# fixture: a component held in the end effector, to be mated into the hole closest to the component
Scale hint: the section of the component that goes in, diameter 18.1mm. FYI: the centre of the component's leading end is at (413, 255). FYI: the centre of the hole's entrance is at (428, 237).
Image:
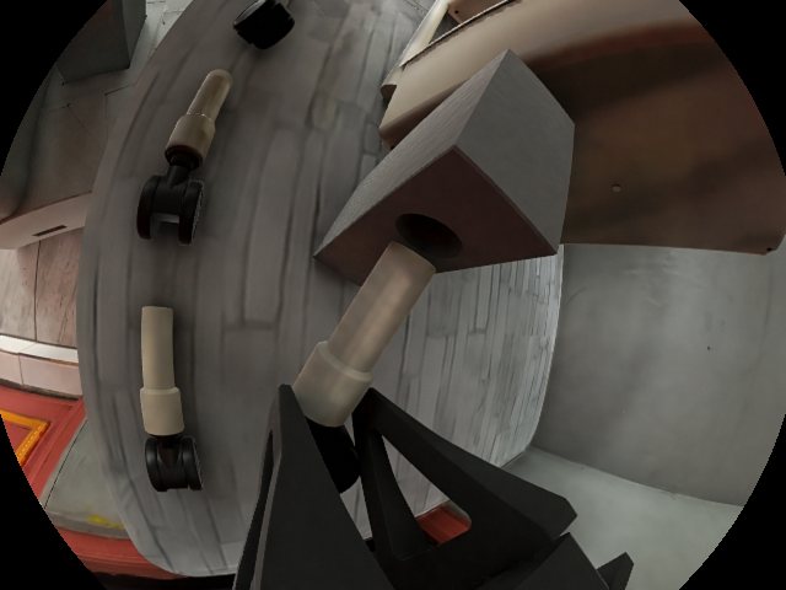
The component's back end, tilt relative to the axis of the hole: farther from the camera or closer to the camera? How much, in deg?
Farther, 16 degrees
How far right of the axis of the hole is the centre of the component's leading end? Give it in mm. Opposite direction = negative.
-1.4
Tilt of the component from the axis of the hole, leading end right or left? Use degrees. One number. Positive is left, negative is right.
-6
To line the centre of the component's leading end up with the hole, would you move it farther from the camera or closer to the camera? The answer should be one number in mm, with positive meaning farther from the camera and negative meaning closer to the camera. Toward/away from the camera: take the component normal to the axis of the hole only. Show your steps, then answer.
Leading end at (413, 255), hole at (428, 237)
Gap along the axis ≈ 3.6 mm
Pushed straight in, it lands at (418, 245)
Its miss has a component of 11.5 px farther from the camera
Scale that way ≈ 1.57 px/mm
Offset = 11.5 / 1.57 = 7.3 mm
=> -7.3
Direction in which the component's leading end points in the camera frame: [0.54, -0.84, -0.04]
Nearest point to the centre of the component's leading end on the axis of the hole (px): (423, 248)
